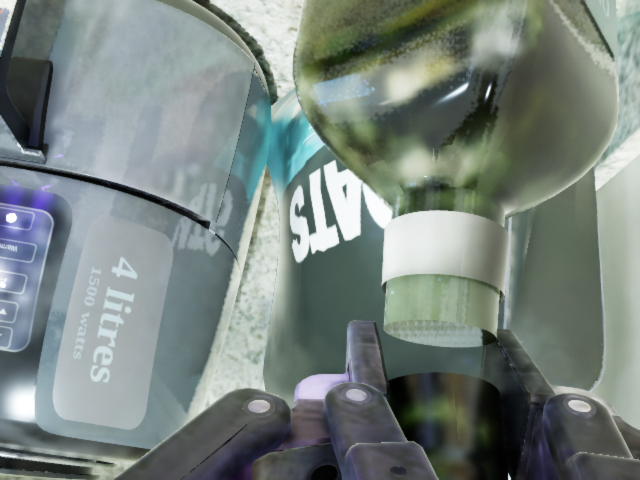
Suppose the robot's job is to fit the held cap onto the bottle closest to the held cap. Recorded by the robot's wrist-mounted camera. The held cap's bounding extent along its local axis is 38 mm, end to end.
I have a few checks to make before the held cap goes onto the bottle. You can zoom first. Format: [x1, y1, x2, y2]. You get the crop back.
[340, 230, 590, 480]
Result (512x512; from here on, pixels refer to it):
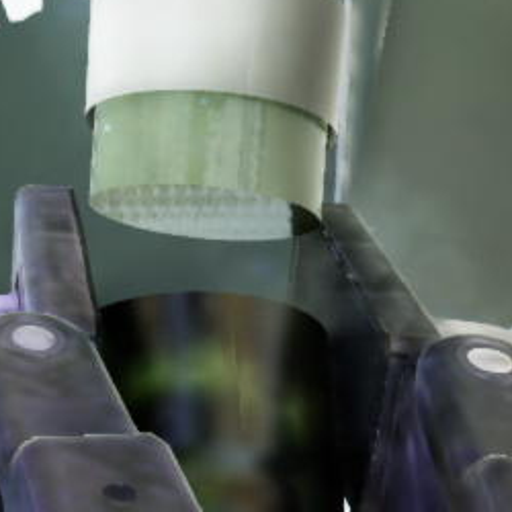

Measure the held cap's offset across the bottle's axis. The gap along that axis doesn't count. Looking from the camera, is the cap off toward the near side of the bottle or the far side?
Far side

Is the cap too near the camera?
No

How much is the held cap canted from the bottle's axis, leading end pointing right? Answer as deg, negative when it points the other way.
-7

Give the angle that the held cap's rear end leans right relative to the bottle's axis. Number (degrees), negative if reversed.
7

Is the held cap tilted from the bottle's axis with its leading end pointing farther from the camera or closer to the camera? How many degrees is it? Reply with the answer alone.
Farther, 14°

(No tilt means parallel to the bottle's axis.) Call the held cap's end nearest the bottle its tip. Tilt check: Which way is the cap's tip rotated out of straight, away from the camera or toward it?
The tip is rotated 14° away from the camera.
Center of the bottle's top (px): (202, 213)
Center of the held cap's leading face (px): (193, 345)
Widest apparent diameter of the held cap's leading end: 265 px
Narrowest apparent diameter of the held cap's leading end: 99 px
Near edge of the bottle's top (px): (204, 185)
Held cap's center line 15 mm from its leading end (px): (201, 475)
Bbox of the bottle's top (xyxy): [87, 184, 320, 240]
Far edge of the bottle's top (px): (200, 238)
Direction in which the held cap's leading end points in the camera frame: [0.05, -0.81, 0.58]
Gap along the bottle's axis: 15.2 mm
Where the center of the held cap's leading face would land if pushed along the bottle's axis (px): (202, 218)
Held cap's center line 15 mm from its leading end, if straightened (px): (184, 479)
